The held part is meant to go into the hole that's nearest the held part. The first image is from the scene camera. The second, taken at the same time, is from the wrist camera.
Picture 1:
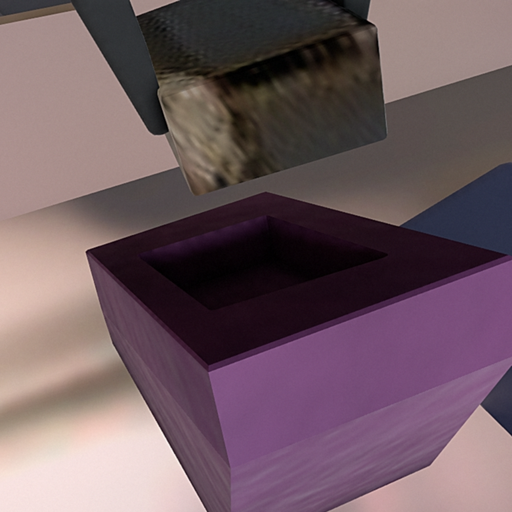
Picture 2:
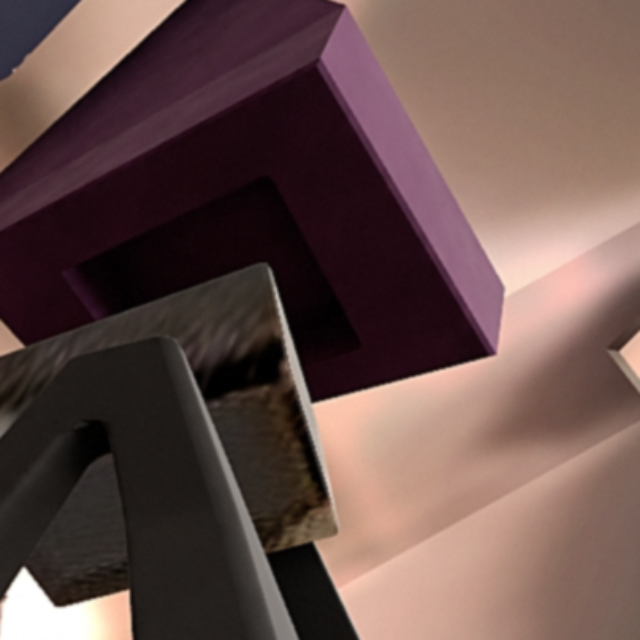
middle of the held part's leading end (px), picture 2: (152, 394)

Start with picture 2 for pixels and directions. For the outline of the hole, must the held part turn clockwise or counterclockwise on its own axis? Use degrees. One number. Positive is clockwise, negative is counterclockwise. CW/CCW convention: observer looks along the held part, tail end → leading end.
-14

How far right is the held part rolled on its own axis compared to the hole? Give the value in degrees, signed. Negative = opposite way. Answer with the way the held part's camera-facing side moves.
14
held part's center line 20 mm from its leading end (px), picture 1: (229, 19)
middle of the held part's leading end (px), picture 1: (250, 119)

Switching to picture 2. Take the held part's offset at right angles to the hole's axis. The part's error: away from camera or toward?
Toward the camera.

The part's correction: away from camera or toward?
Away from the camera.
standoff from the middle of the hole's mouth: 27.6 mm
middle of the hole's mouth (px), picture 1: (244, 254)
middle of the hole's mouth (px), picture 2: (207, 307)

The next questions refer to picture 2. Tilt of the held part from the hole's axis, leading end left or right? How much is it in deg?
left, 18°

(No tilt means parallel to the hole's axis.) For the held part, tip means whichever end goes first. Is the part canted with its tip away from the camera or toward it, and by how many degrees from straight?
Tip away from the camera, 9°

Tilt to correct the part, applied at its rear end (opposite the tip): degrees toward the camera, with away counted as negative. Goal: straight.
-9°
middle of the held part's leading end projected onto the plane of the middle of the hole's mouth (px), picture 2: (209, 278)
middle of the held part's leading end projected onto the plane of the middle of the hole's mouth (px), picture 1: (274, 252)
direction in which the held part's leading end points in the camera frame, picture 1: [0.33, 0.74, 0.59]
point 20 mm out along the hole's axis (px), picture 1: (226, 163)
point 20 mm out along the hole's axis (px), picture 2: (168, 388)

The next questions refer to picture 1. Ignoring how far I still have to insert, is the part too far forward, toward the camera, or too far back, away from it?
It's too far forward.

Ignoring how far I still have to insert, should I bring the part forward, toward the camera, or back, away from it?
I should bring it back.

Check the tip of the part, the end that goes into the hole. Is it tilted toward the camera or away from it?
Away from it

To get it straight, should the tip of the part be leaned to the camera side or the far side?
Lean it 20° to the camera side.
